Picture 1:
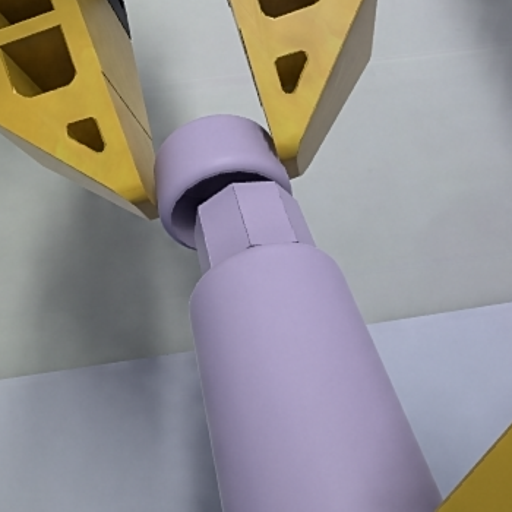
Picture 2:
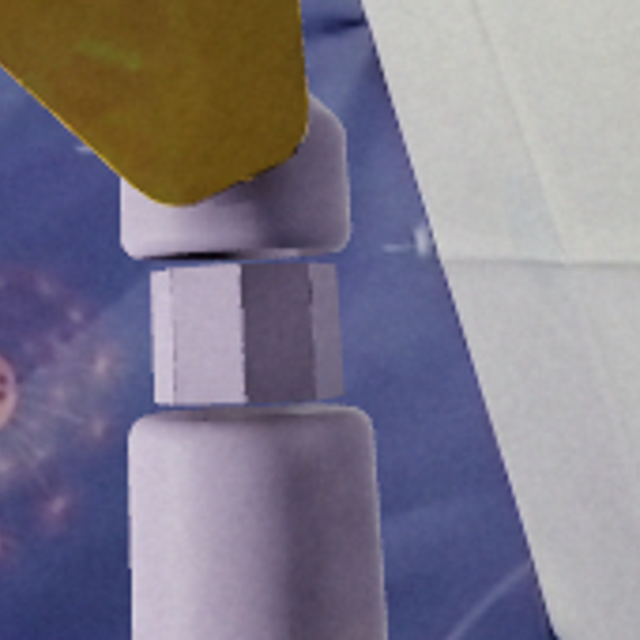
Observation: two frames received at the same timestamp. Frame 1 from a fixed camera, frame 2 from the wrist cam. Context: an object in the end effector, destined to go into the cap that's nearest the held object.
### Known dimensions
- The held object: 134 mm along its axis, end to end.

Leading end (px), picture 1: [245, 218]
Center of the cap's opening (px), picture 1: [228, 213]
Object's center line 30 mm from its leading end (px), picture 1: [307, 421]
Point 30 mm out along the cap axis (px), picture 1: [279, 412]
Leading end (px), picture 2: [243, 269]
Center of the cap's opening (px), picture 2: [237, 254]
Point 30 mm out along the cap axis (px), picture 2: [251, 607]
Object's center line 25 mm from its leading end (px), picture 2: [256, 568]
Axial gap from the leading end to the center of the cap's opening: 1 mm
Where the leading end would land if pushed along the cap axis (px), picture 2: [242, 253]
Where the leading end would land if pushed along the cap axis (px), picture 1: [243, 211]
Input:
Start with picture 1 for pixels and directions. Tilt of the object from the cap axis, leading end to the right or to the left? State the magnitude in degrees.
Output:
Left, 1°
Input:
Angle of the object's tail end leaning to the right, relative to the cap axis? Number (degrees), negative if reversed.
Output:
+1
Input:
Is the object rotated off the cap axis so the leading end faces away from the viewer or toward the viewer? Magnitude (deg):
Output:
0°
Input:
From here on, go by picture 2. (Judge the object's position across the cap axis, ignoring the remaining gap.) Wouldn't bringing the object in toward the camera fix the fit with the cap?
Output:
No
